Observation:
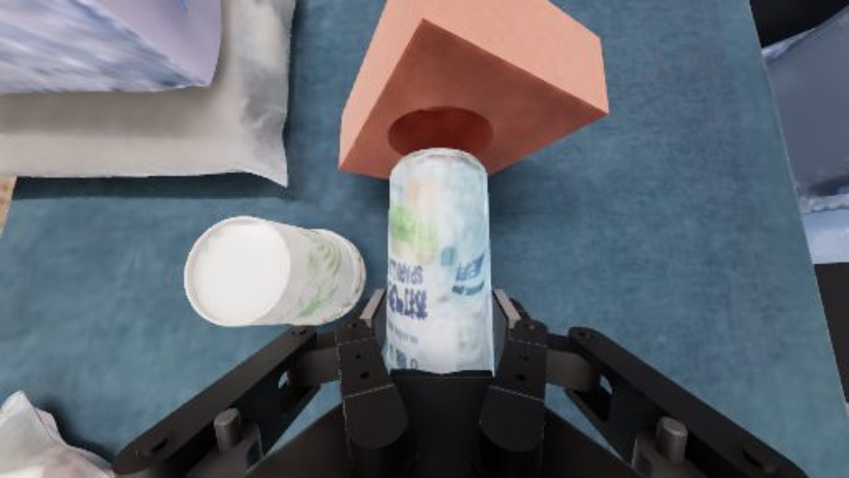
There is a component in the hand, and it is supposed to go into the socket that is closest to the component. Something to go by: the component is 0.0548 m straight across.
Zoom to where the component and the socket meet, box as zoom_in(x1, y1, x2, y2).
zoom_in(290, 60, 650, 420)
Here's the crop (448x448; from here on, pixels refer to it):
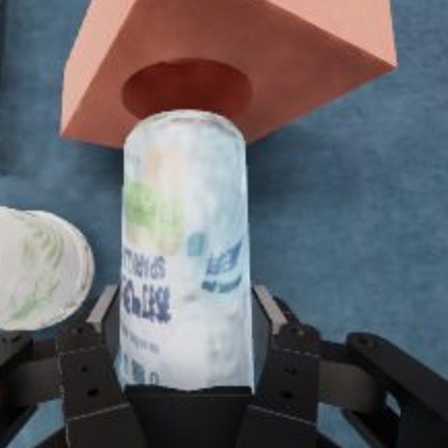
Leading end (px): [184, 134]
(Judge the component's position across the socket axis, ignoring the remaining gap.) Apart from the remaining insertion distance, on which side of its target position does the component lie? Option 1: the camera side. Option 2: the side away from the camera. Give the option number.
2
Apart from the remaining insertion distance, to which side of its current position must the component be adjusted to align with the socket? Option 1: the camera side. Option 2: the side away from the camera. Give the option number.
1
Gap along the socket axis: 1.26 cm
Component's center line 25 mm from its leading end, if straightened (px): [184, 186]
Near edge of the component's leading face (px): [184, 108]
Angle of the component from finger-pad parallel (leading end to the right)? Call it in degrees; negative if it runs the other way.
0
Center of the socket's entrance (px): [186, 99]
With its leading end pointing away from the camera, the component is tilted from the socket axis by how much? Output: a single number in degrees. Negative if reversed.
0
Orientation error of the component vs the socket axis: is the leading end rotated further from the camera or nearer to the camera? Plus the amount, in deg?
0 degrees
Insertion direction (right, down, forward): [0.00, -0.99, 0.17]
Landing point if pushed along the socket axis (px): [184, 109]
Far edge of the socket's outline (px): [186, 128]
